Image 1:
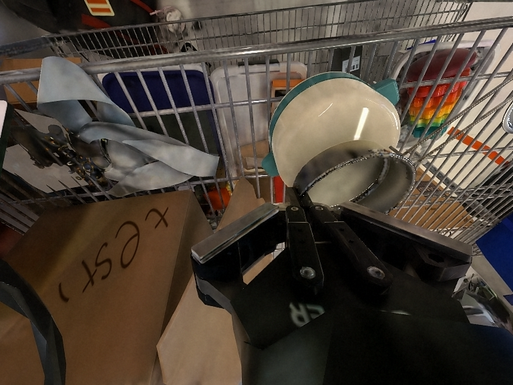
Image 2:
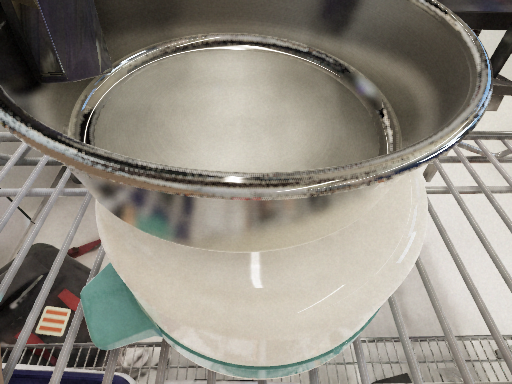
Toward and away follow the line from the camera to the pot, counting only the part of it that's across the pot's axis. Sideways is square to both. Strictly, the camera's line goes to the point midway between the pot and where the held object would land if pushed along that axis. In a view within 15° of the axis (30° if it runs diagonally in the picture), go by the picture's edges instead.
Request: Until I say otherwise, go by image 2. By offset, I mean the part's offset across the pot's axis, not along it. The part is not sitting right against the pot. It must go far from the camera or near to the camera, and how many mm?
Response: Far from the camera, by 7 mm.
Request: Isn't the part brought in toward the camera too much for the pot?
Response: Yes
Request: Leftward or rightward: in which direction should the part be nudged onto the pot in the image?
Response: Rightward
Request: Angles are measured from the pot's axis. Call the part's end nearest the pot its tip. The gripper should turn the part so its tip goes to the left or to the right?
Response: So the tip goes to the right.
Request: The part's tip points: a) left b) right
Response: a
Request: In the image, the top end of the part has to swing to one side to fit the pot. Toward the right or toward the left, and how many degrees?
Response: Toward the left, 3°
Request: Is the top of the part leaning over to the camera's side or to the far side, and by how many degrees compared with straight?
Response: To the camera's side, 2 degrees.
